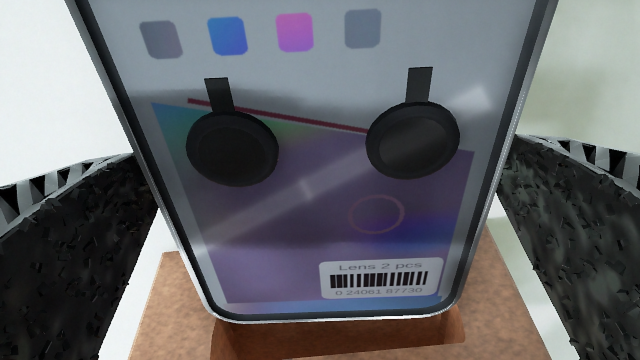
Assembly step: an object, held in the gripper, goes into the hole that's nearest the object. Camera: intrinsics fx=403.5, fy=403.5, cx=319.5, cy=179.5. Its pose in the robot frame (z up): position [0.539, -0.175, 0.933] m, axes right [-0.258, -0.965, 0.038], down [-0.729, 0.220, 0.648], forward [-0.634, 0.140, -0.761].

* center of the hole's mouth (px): [334, 325]
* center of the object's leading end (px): [331, 306]
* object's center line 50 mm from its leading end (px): [321, 127]
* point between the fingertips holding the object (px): [321, 104]
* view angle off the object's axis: 30.7°
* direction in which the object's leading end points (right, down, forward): [0.05, 0.74, 0.67]
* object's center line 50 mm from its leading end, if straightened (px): [301, 124]
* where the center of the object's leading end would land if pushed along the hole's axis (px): [334, 325]
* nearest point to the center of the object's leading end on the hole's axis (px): [331, 307]
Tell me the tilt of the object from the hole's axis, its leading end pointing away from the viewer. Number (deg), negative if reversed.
1.7
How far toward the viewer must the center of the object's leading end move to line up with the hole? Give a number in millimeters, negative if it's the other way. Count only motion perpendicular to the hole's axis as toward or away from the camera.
0.1
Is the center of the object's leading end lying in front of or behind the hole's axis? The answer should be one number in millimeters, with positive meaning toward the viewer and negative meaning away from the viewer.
-0.1
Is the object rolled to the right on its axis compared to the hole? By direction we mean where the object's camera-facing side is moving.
no
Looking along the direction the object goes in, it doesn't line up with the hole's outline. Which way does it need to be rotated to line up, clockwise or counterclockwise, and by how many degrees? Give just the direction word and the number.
counterclockwise 1.9
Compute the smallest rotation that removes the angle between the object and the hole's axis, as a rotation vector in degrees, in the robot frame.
[0, 1, 3]
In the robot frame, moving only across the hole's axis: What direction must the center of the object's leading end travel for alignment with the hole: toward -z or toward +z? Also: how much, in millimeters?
+z, 0.2 mm
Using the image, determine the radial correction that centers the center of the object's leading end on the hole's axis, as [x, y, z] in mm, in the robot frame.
[0.0, 0.1, 0.2]
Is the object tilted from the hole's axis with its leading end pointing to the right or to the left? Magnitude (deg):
left, 3.3°
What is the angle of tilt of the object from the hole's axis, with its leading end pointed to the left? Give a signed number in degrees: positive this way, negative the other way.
3.3
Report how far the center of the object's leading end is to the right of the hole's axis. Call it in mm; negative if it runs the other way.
0.2
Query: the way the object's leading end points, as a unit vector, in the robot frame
[-0.98, 0.21, -0.02]
